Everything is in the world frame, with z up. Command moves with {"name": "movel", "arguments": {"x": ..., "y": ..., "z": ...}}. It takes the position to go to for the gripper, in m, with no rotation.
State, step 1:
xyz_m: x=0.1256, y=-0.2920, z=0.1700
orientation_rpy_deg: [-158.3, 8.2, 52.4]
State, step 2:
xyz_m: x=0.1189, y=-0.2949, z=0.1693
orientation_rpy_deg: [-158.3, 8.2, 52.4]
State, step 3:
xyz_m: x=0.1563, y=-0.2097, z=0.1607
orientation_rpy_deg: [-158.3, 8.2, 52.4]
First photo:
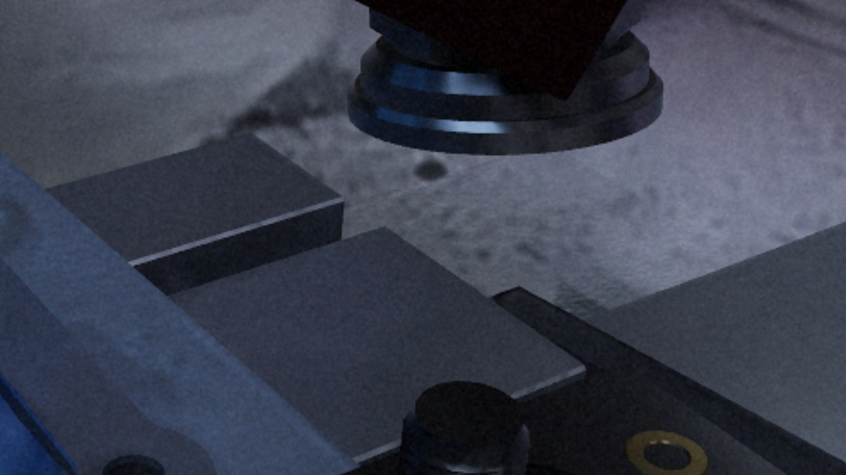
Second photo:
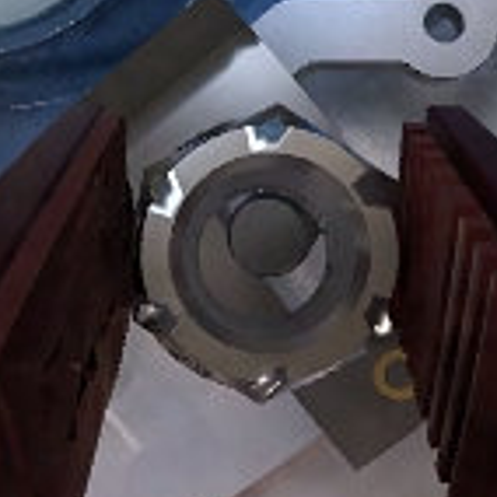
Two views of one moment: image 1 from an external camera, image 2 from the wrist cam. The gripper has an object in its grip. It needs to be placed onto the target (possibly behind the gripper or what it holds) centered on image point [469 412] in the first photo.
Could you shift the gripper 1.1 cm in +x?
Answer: {"name": "movel", "arguments": {"x": 0.1673, "y": -0.2097, "z": 0.1607}}
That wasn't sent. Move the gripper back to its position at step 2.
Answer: {"name": "movel", "arguments": {"x": 0.1189, "y": -0.2949, "z": 0.1693}}
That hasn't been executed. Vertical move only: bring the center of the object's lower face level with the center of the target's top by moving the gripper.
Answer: {"name": "movel", "arguments": {"x": 0.1563, "y": -0.2097, "z": 0.1241}}
